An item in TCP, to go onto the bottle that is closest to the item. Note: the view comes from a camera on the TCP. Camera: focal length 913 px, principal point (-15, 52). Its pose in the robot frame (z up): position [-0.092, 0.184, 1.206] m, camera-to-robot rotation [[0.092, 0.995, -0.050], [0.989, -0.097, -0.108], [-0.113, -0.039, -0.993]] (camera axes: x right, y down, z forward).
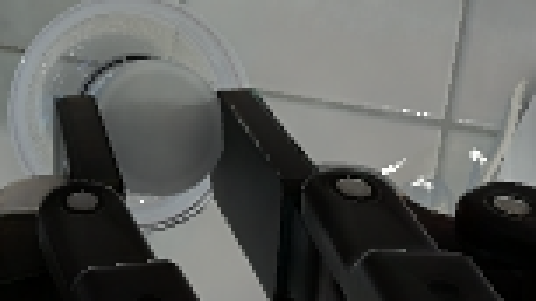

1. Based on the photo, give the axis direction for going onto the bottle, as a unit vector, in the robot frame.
[0.00, 0.00, -1.00]
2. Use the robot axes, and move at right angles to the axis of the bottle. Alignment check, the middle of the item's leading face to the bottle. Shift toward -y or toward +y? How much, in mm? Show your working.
Move to the right ≈ -0.5 mm, along [0.09, 1.00, 0.00]
Move toward the bottom of the picture ≈ -2.0 mm, along [1.00, -0.09, 0.00]
y: -0.5 × 1.0 + -2.0 × -0.09 = -0.3 mm
Answer: -y, 0.3 mm
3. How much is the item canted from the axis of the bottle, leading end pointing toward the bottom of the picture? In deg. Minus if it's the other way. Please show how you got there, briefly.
Leading end at (143, 130)
10 mm back along its center line: (154, 127)
If it were straight, that would be at (147, 132)
The difference has a component of 5.1 px toward the top of the picture
At about 5.5 px/mm, that's 5.1 / 5.5 = 0.9 mm
Its rear end leans asin(0.9 / 10) = 5° that way, so its leading end points toward the bottom of the picture
Answer: 5
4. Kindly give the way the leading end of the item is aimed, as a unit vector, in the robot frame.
[0.08, -0.15, -0.99]
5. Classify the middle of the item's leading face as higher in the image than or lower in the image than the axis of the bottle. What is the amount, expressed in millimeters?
Lower, 2.0 mm
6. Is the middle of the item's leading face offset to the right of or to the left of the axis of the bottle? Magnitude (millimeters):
Right, 0.5 mm
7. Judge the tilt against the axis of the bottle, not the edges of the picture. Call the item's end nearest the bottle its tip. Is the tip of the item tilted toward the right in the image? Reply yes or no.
no
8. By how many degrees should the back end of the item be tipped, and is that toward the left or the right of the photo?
8°, toward the left.
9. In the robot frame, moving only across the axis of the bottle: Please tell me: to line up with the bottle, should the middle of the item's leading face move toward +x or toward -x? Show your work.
Move to the right ≈ -0.5 mm, along [0.09, 1.00, 0.00]
Move toward the bottom of the picture ≈ -2.0 mm, along [1.00, -0.09, 0.00]
x: -0.5 × 0.09 + -2.0 × 1.0 = -2.0 mm
Answer: -x
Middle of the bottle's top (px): (138, 117)
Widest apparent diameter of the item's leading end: 135 px
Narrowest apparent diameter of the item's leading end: 131 px
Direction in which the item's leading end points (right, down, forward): [-0.03, 0.13, 0.99]
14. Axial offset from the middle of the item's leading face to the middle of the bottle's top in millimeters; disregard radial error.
Can't tell exactly from nearly end-on: probably 1 to 21 mm. A side view would help.
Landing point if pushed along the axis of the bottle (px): (140, 127)
